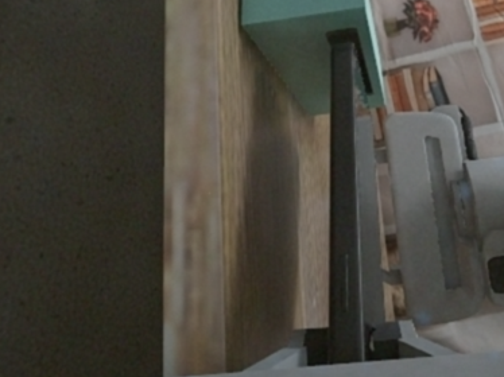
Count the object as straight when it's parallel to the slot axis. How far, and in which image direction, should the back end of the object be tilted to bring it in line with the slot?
3° to the right
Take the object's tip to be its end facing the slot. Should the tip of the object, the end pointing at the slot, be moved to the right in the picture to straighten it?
No
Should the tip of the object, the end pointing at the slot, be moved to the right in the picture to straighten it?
No
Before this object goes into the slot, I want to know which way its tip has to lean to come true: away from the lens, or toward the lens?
Toward the lens
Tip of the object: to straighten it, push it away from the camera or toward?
Toward
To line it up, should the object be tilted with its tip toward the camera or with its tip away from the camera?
Tilt it 15° with its tip toward the camera.
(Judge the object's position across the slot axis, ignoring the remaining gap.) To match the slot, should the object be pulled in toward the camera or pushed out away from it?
Pushed out
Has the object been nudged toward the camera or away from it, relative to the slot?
Toward it
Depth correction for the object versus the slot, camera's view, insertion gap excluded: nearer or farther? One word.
farther
